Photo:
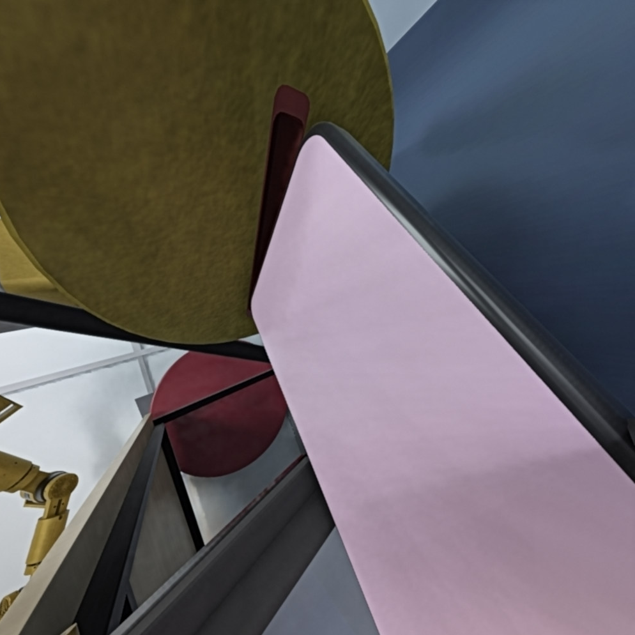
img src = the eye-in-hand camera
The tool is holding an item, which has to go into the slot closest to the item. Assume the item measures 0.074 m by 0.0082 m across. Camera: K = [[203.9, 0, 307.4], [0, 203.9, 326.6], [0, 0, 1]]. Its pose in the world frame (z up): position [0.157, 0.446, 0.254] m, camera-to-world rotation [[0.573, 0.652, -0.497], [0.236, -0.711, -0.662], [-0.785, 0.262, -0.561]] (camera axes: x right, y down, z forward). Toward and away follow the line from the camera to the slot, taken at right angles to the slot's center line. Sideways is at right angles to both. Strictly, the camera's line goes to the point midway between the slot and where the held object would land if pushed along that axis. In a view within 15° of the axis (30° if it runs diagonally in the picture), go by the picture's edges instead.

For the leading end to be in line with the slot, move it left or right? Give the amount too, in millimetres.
2.8 mm left
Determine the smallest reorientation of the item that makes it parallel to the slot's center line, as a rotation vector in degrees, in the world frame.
[1, 5, 8]
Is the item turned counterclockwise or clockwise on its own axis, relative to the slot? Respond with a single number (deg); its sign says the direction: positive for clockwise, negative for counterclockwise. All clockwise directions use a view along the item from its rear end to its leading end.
3
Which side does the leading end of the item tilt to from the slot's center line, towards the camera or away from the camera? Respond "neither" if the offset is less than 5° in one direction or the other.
neither
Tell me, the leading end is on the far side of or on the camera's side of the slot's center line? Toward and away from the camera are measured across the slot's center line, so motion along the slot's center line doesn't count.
Camera's side
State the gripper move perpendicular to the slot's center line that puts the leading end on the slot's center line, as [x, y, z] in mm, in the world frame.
[-0.6, -4.6, -0.8]
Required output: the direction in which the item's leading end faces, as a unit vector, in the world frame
[-0.96, 0.25, -0.09]
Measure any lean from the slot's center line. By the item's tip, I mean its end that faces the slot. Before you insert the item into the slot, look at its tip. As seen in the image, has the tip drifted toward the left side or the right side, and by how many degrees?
The right side, 9 degrees
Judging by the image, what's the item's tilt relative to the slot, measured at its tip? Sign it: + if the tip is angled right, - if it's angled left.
9°
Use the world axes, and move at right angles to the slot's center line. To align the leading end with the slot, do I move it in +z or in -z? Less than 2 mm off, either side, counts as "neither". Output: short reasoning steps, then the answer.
Move right ≈ -2.8 mm, along [0.09, 0.71, -0.70]
Move away from the camera ≈ 3.9 mm, along [-0.09, -0.69, -0.71]
z: -2.8 × -0.7 + 3.9 × -0.71 = -0.8 mm
=> neither
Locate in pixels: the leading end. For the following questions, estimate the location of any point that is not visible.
[276, 243]
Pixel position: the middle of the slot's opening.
[267, 244]
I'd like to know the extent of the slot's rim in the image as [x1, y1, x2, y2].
[248, 112, 303, 310]
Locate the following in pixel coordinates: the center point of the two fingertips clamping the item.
[425, 456]
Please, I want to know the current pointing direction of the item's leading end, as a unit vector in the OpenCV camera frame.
[-0.42, -0.83, 0.36]
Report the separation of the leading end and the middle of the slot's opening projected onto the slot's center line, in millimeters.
6.6
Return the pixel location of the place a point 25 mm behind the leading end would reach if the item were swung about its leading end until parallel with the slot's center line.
[313, 288]
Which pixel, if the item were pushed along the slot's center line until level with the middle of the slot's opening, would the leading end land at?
[267, 233]
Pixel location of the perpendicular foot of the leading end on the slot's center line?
[275, 254]
